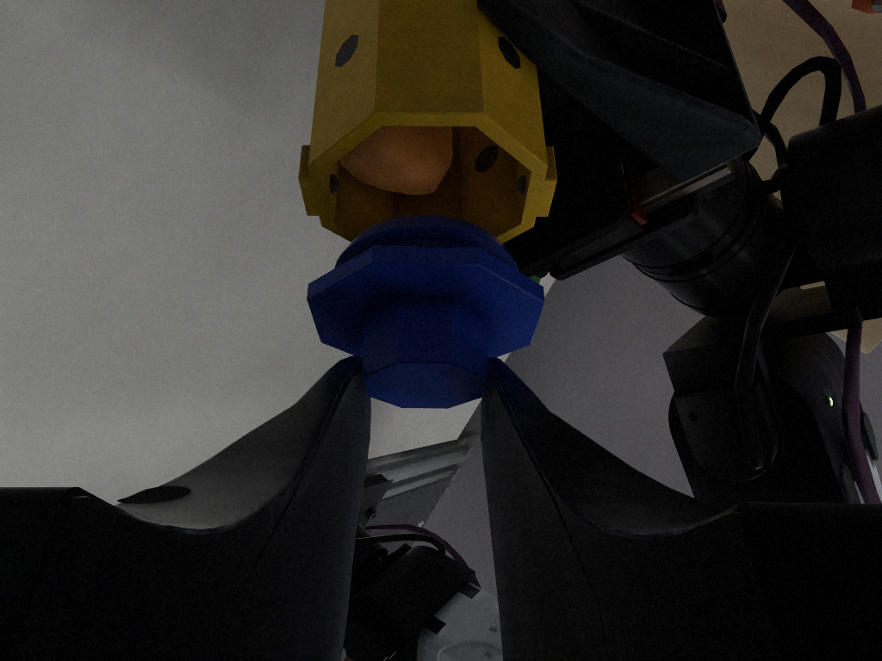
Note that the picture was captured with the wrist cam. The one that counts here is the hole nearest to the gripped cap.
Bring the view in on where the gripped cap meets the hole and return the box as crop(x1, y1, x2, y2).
crop(200, 90, 600, 490)
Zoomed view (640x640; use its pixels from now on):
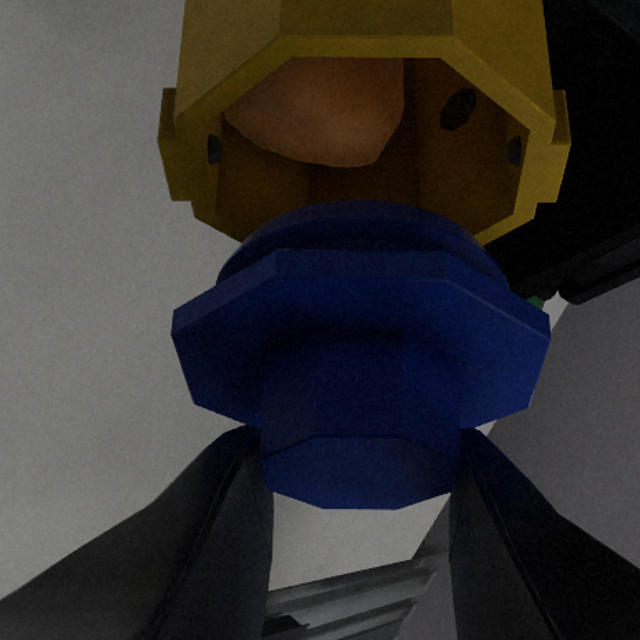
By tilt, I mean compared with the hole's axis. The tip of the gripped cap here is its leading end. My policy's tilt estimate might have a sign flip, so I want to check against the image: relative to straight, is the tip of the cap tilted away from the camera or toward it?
The tip is tilted toward the camera.
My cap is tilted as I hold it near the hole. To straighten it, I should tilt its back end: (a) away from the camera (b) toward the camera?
b
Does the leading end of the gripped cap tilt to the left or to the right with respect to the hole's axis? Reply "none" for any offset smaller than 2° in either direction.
none
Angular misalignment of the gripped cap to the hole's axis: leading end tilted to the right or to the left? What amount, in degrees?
right, 1°
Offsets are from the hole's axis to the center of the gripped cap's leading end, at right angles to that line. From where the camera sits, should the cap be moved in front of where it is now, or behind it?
in front
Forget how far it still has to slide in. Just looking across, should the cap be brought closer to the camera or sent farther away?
closer
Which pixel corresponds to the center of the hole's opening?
[364, 173]
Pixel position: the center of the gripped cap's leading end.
[362, 275]
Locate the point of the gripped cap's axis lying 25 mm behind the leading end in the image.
[360, 446]
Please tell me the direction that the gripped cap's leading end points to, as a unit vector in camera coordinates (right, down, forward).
[0.00, -0.89, 0.45]
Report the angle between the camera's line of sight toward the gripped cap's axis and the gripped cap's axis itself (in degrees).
58°
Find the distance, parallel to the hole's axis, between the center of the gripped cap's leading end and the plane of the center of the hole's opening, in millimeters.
7 mm
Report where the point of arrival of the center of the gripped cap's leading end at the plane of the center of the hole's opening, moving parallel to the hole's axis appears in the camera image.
[362, 234]
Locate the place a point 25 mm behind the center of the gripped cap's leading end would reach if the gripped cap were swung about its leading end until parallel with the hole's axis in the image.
[363, 443]
